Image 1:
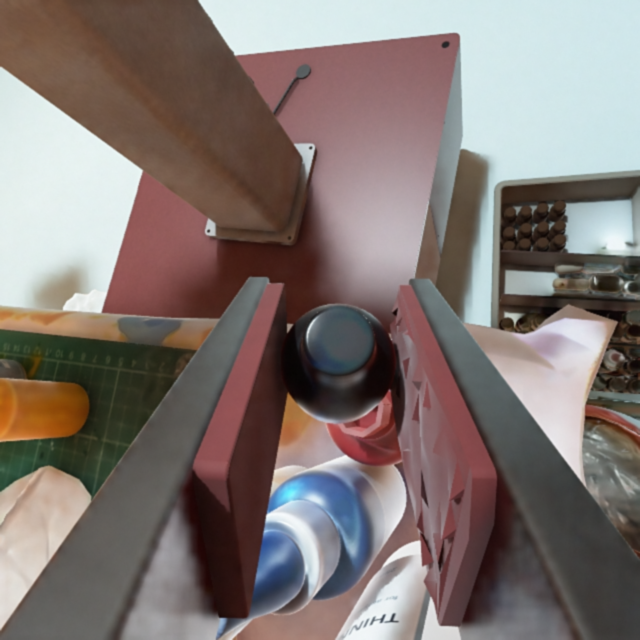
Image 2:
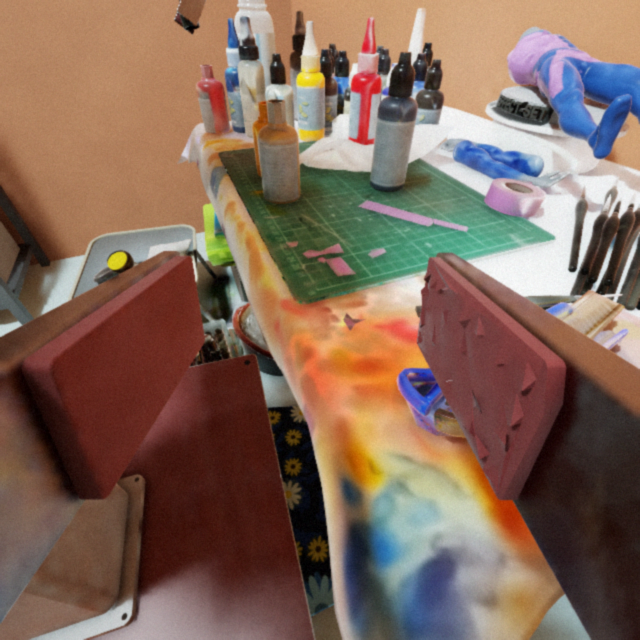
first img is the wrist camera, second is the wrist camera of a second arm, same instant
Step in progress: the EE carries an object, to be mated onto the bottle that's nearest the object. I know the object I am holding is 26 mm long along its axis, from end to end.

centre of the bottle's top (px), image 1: [357, 409]
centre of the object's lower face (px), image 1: [336, 372]
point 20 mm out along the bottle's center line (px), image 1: [335, 409]
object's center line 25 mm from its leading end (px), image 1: [338, 344]
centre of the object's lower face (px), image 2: [192, 27]
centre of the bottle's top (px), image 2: [205, 65]
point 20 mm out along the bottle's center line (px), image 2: [202, 45]
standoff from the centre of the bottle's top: 36.1 mm
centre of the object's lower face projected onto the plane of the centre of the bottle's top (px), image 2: [199, 65]
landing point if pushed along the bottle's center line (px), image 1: [376, 383]
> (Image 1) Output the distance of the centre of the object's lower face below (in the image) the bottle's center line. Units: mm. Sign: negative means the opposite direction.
-6.9
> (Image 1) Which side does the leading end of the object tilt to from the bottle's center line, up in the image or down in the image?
down
